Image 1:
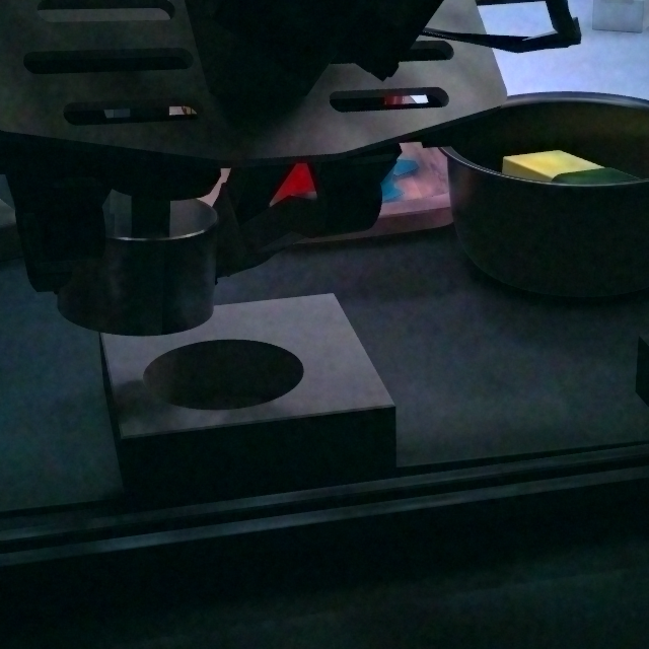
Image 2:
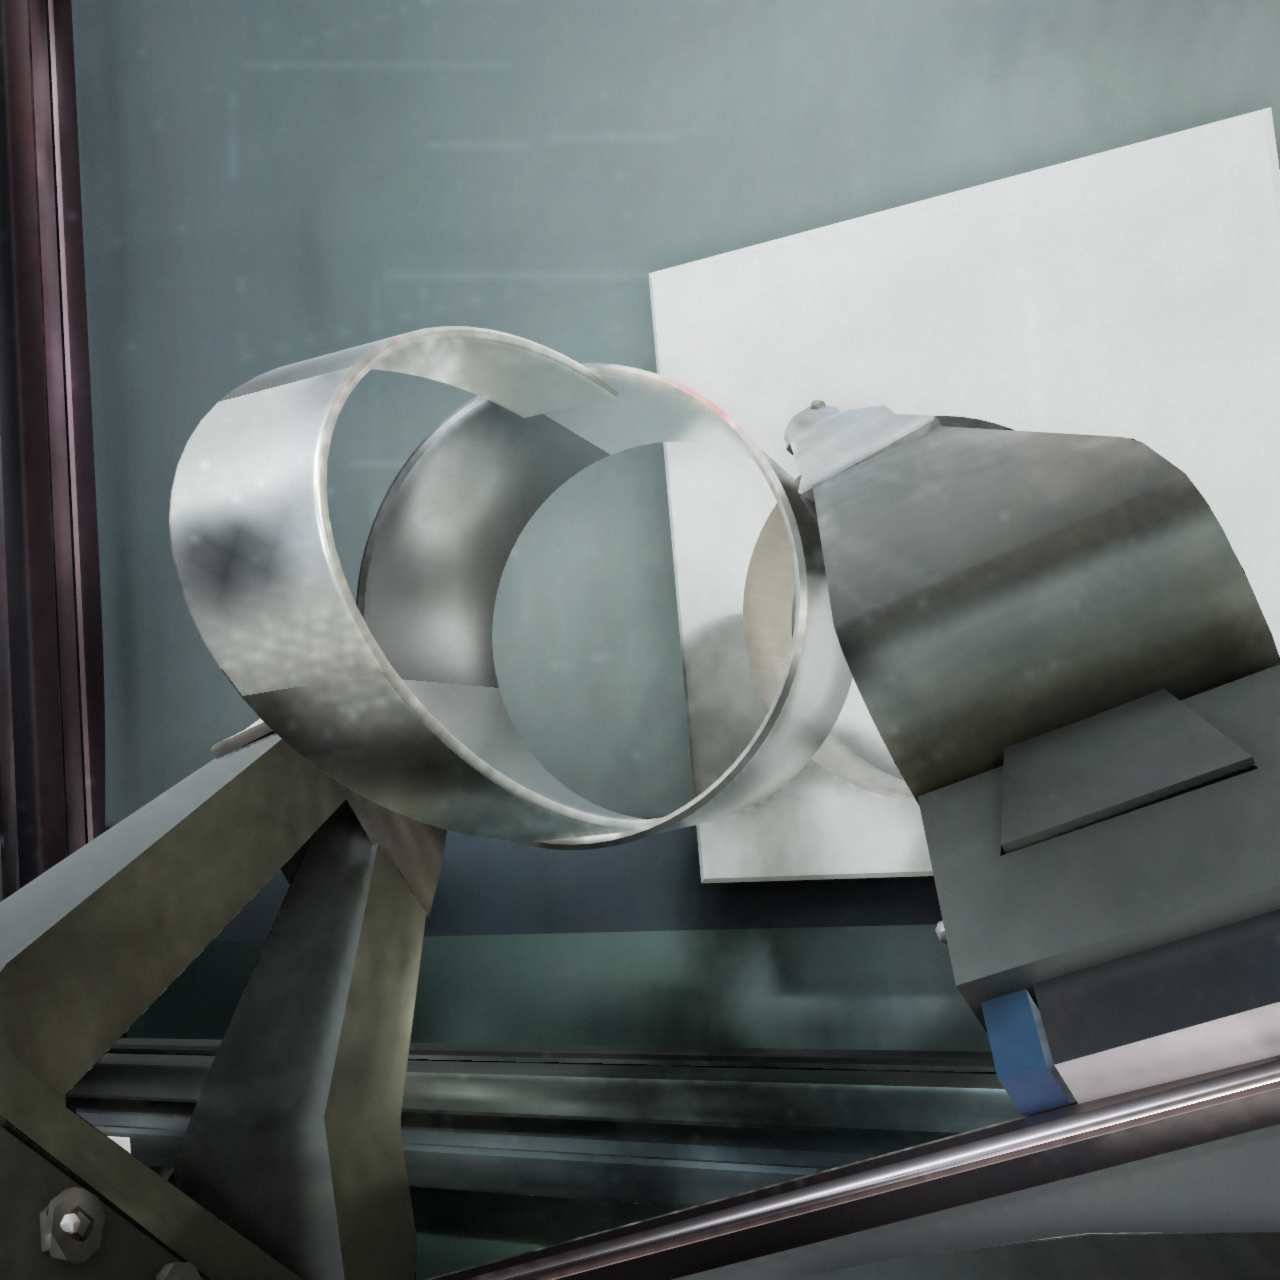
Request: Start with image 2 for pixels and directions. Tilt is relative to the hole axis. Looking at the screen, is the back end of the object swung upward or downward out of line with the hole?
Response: upward
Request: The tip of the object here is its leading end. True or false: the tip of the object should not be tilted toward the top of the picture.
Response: False
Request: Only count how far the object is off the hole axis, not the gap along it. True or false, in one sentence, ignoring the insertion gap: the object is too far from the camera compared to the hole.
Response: True, it is too far from the camera.
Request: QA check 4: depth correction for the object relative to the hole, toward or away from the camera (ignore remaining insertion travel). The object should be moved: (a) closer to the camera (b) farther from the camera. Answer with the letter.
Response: a
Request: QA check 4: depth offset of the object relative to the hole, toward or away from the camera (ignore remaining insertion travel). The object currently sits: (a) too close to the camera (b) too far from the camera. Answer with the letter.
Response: b
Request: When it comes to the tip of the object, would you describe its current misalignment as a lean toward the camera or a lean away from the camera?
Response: Away
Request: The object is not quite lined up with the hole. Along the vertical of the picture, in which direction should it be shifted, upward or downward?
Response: Upward
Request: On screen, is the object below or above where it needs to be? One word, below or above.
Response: below
